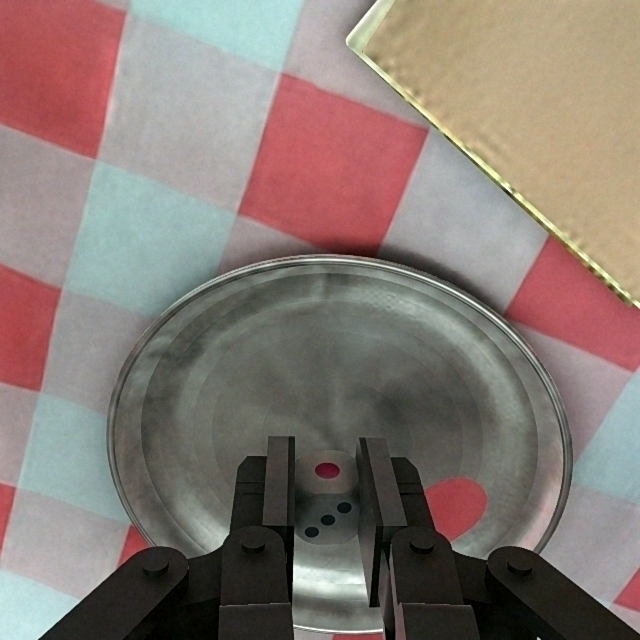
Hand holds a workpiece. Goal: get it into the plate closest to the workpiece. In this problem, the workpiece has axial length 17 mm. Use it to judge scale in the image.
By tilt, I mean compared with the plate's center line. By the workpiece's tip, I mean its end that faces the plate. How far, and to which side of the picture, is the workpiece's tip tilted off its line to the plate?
8° to the left
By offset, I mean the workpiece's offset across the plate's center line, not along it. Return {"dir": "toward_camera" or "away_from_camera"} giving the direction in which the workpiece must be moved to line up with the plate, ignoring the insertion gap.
{"dir": "away_from_camera"}
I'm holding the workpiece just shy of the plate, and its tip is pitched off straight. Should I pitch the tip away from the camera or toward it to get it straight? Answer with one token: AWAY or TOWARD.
AWAY
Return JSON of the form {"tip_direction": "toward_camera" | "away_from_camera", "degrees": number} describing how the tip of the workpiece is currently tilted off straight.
{"tip_direction": "toward_camera", "degrees": 2}
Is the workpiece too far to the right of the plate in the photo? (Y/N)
N
